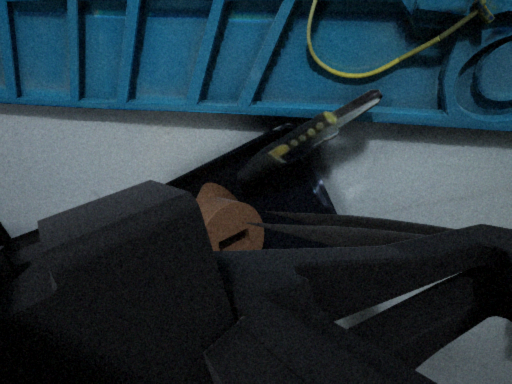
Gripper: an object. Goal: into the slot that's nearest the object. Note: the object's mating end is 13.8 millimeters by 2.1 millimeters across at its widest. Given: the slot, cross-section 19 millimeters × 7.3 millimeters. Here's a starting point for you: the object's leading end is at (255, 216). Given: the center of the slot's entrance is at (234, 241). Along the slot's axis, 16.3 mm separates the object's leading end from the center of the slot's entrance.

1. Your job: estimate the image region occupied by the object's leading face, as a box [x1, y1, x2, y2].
[245, 210, 265, 223]

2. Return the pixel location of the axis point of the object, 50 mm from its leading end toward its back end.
(364, 233)

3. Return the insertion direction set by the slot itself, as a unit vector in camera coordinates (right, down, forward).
[-0.64, -0.11, 0.76]

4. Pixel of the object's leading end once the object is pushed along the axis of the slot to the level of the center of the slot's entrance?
(234, 211)

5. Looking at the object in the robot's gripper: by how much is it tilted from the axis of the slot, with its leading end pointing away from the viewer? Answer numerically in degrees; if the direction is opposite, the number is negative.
-6.2

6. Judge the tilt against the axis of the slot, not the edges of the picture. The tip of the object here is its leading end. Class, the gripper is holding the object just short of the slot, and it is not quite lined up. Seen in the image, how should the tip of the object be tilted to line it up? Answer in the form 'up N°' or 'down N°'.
up 5.4°

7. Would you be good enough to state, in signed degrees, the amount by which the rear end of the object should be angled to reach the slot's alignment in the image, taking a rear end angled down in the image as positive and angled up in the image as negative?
+5.4°

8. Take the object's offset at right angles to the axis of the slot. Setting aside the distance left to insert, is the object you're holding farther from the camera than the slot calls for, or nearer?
Nearer

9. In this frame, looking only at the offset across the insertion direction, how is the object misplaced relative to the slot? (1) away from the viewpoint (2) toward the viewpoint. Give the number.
2

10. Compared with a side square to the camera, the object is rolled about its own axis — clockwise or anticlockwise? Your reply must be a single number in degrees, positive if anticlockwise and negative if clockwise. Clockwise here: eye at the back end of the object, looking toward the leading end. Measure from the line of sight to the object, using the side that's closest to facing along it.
28.2
